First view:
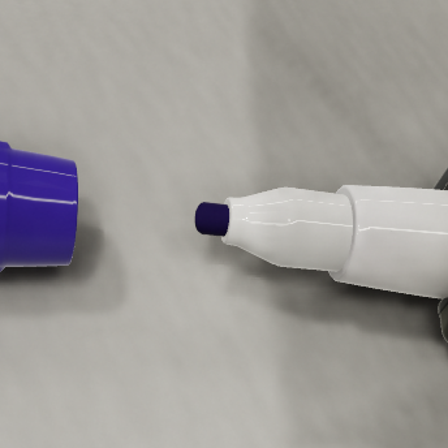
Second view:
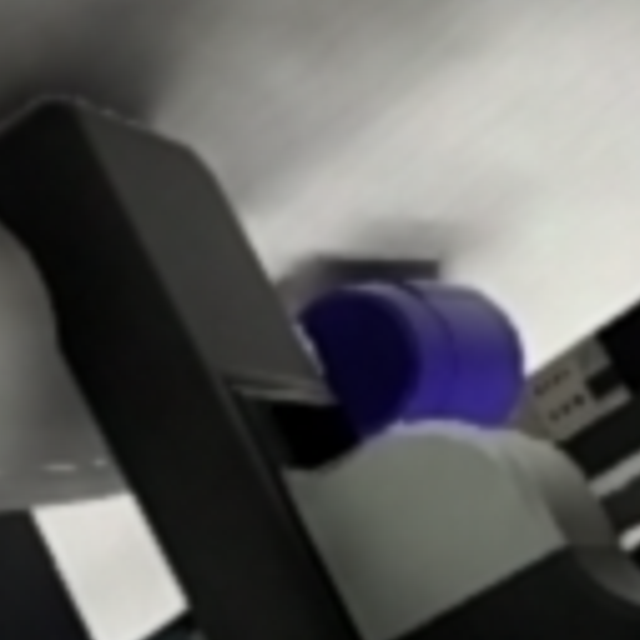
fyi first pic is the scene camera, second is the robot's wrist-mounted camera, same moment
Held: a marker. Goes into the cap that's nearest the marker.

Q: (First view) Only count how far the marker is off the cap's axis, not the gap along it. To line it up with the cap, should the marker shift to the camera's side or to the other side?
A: the other side
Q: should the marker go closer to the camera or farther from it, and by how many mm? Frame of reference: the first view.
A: farther from the camera, 3.3 mm
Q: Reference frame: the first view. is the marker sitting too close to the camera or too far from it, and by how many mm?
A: too close to the camera, 3.3 mm
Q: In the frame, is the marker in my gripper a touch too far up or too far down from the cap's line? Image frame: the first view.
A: up
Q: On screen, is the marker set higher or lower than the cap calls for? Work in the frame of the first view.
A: higher
